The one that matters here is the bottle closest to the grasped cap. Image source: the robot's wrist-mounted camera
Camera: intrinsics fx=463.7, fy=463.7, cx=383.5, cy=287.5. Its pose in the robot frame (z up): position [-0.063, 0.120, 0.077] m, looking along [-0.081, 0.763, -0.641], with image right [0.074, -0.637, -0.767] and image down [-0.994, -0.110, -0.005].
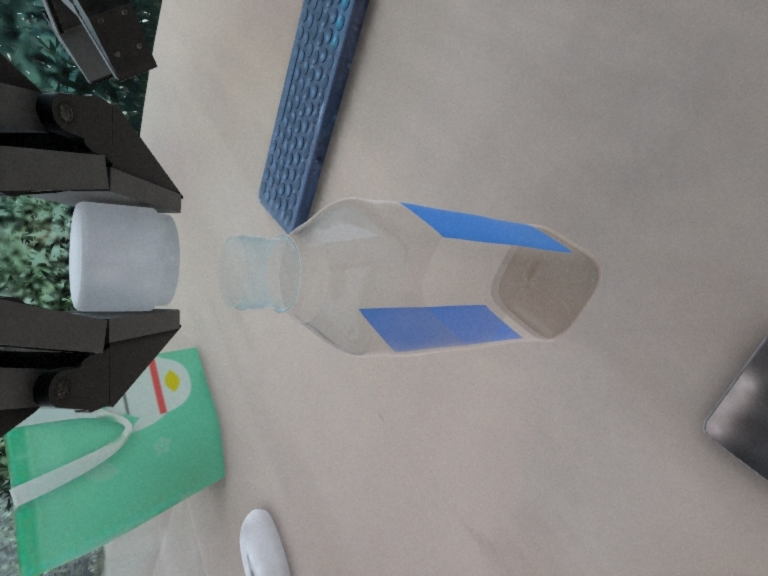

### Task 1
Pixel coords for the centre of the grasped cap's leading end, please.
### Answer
(166, 260)
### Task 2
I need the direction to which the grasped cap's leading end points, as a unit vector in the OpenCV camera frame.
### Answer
[0.77, 0.01, 0.64]
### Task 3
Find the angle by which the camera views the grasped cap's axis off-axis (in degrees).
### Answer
75.6°
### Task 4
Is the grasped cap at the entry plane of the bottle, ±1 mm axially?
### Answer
No
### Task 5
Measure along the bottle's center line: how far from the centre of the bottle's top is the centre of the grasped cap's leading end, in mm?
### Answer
23 mm
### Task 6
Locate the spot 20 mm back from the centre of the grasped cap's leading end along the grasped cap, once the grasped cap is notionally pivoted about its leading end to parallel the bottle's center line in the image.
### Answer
(93, 257)
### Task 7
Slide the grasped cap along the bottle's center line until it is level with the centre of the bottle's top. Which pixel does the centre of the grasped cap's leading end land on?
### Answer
(235, 263)
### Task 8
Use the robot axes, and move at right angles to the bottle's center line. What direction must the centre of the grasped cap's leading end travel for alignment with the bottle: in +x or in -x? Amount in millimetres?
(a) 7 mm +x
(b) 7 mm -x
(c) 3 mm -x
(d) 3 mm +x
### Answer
c
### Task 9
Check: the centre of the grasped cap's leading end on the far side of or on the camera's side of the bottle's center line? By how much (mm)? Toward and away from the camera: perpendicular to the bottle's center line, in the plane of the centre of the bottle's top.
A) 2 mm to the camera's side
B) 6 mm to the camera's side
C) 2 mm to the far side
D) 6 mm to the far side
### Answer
C
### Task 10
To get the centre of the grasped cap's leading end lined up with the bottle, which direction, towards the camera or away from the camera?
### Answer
Towards
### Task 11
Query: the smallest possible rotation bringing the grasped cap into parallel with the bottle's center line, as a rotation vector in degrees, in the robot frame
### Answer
[0, 0, 0]
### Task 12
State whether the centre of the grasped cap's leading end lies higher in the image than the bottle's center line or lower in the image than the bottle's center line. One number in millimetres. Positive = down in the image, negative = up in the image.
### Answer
-3
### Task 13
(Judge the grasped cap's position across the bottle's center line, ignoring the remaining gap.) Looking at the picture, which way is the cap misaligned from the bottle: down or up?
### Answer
Up
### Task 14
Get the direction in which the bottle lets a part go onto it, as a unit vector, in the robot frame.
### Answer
[0.00, 0.00, -1.00]
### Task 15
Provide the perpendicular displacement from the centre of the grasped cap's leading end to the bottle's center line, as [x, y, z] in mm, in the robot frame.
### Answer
[-3.1, -2.2, 0.0]
